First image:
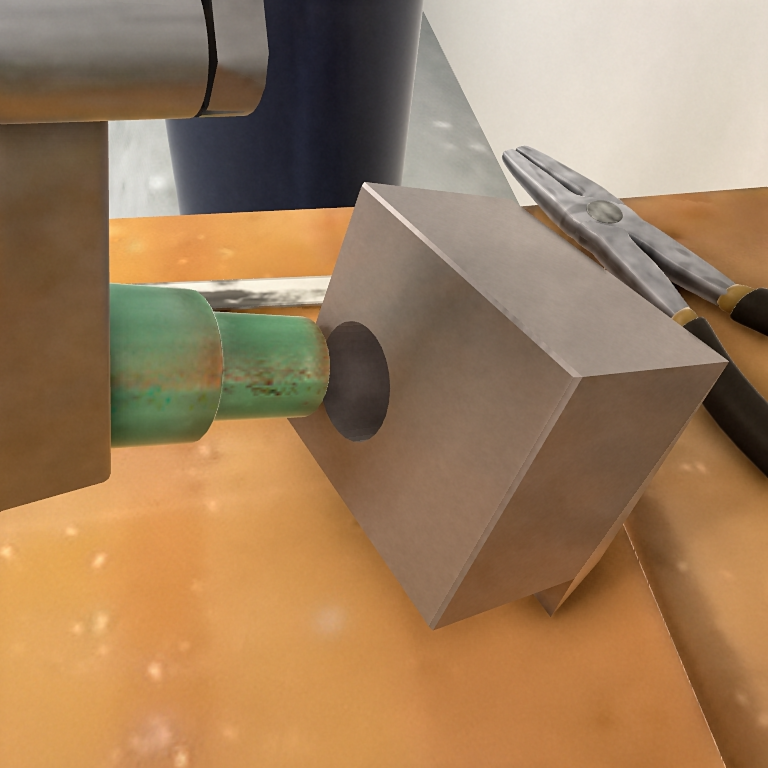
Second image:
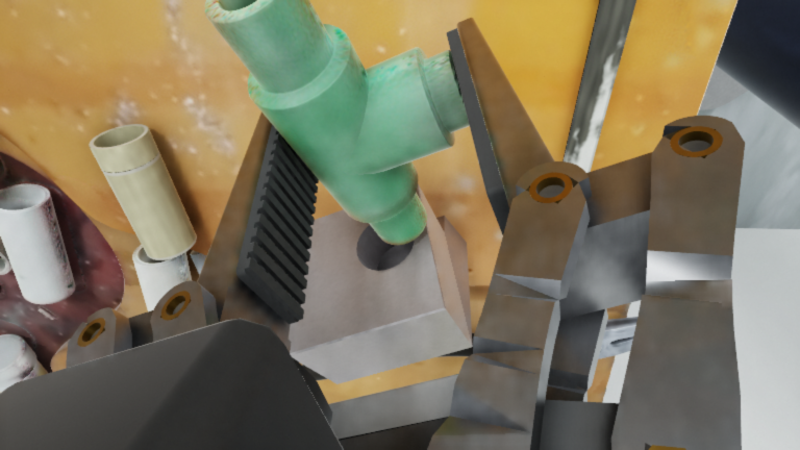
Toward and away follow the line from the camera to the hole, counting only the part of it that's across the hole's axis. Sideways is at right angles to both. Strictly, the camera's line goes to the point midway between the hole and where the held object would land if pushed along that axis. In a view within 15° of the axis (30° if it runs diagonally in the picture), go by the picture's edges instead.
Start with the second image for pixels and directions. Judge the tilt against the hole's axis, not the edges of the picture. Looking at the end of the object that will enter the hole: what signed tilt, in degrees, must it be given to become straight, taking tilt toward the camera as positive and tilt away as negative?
4°
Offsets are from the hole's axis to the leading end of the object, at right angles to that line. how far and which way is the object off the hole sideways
10 mm right
